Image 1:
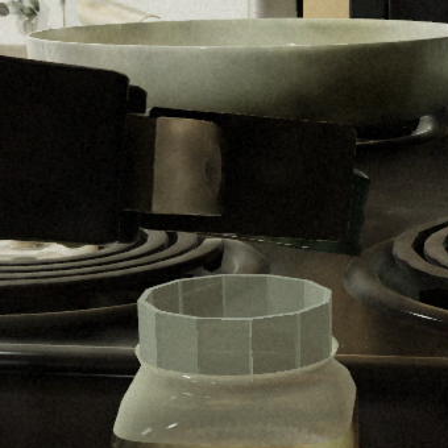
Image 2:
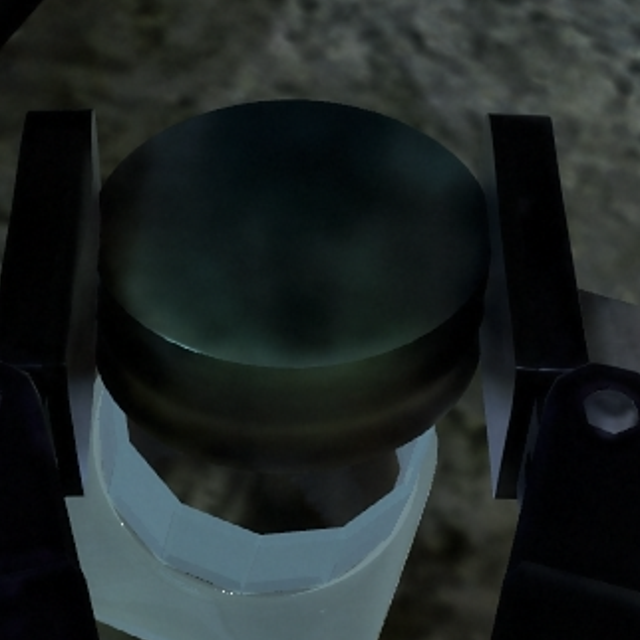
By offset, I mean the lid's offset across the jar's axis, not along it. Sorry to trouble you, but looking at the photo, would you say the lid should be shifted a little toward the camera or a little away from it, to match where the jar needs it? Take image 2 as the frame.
toward

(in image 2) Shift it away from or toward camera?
Toward

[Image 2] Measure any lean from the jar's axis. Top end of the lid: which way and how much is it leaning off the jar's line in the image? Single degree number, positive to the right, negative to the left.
-12°

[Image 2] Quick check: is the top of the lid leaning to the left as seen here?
Yes.

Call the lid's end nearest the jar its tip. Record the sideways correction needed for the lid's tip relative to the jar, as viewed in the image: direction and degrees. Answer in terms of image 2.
Left, 12°

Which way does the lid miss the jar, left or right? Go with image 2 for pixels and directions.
left

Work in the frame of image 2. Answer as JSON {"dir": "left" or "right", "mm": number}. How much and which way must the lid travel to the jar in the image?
{"dir": "right", "mm": 0.9}

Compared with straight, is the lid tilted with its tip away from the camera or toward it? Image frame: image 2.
It's tilted with its tip toward the camera.
